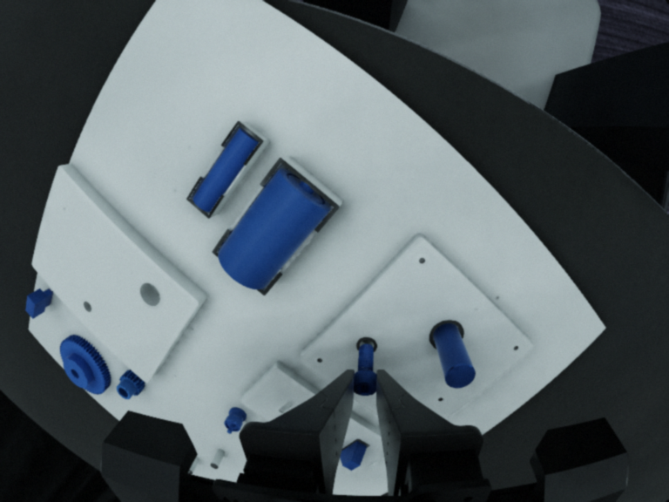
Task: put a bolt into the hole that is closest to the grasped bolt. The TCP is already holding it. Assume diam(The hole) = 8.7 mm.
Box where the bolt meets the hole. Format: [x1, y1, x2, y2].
[310, 300, 420, 410]
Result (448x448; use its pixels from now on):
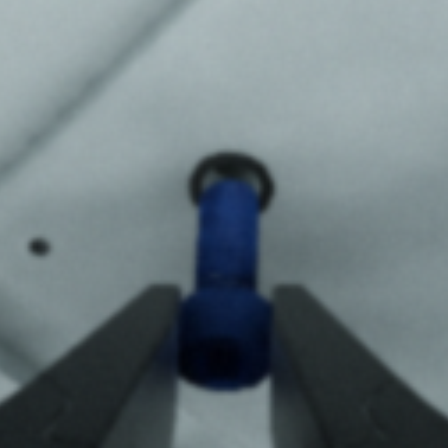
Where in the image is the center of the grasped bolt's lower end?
(229, 199)
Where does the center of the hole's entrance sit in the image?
(231, 188)
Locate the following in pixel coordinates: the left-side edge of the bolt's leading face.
(198, 198)
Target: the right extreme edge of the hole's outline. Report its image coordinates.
(260, 189)
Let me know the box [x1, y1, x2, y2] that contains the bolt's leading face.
[199, 179, 258, 218]
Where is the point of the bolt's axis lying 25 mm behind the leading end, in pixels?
(225, 343)
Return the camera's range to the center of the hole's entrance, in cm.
21.1 cm
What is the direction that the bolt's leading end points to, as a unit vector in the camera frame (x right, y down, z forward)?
[0.08, -0.53, 0.84]
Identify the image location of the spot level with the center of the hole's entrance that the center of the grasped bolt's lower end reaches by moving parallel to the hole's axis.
(231, 151)
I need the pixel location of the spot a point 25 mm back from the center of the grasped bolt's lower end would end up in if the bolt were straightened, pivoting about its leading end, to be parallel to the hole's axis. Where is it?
(222, 309)
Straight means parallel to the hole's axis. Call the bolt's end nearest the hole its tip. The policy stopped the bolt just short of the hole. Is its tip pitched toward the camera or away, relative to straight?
Its tip is pitched toward the camera.
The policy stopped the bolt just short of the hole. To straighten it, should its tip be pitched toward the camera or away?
Its tip should be pitched away from the camera.
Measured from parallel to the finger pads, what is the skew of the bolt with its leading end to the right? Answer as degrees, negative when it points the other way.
0
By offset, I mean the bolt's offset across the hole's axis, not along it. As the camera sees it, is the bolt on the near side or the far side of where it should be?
the near side
